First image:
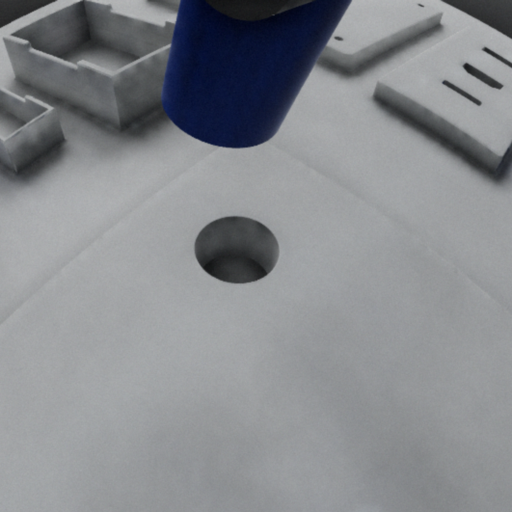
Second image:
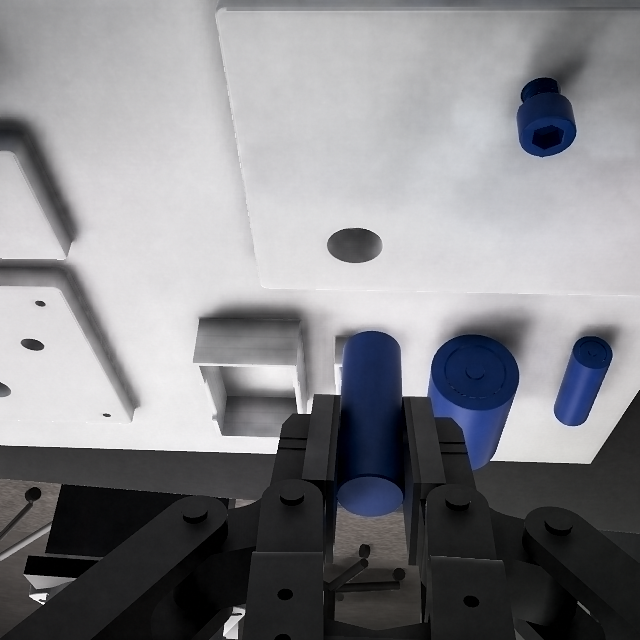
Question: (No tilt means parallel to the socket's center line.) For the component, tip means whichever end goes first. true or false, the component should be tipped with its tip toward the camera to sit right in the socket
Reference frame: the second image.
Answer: true

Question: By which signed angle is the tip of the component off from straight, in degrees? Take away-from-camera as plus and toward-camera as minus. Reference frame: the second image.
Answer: +16°

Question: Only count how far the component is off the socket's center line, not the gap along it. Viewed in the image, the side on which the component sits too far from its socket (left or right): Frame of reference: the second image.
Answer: Right

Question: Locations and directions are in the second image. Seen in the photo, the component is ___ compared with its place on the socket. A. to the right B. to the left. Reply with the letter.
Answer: A

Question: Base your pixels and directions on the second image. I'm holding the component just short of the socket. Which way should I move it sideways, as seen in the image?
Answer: Left.
